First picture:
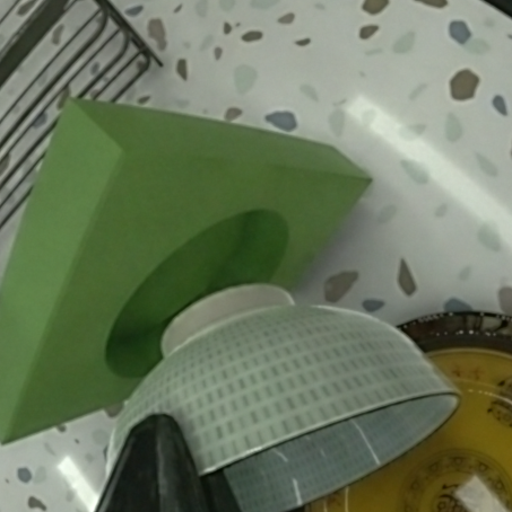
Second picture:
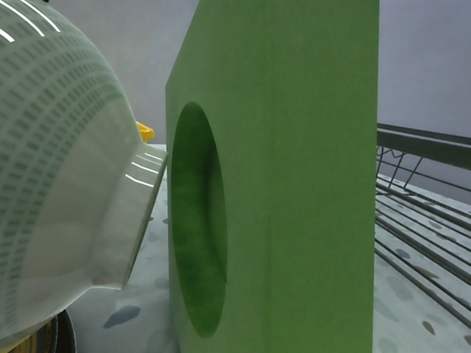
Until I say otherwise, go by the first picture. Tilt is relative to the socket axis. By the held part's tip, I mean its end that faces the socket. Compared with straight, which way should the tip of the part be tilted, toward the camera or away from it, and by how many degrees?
Toward the camera, 10°
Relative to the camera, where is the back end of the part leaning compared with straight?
Toward the camera
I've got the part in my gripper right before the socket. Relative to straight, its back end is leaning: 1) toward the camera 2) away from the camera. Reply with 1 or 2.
1
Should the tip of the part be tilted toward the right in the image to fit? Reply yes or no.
no
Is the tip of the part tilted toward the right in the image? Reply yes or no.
yes
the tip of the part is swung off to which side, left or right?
right
